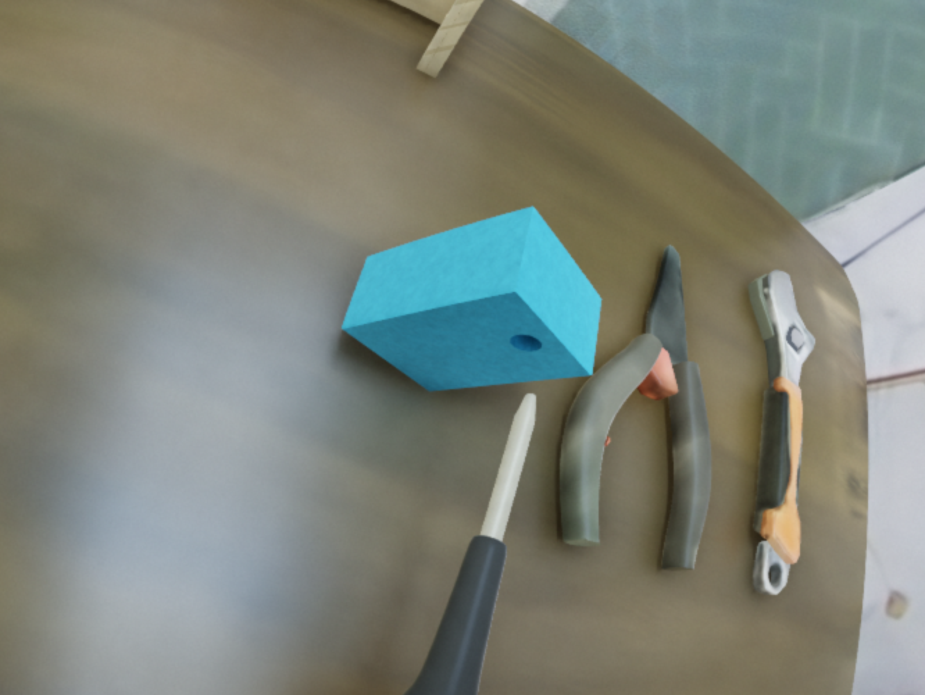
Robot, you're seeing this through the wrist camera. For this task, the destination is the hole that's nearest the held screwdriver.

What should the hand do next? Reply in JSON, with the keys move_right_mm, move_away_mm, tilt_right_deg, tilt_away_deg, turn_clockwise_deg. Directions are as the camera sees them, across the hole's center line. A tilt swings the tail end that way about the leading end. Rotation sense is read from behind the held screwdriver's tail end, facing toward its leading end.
{"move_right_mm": -3.8, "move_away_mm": 20.4, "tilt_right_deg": 5, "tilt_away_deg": 1, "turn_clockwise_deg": 0}
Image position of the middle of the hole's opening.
(525, 343)
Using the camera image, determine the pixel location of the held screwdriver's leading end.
(531, 395)
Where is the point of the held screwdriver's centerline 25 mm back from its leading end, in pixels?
(502, 498)
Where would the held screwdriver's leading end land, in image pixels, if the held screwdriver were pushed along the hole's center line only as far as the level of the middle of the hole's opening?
(547, 306)
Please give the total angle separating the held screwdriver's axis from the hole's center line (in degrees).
5
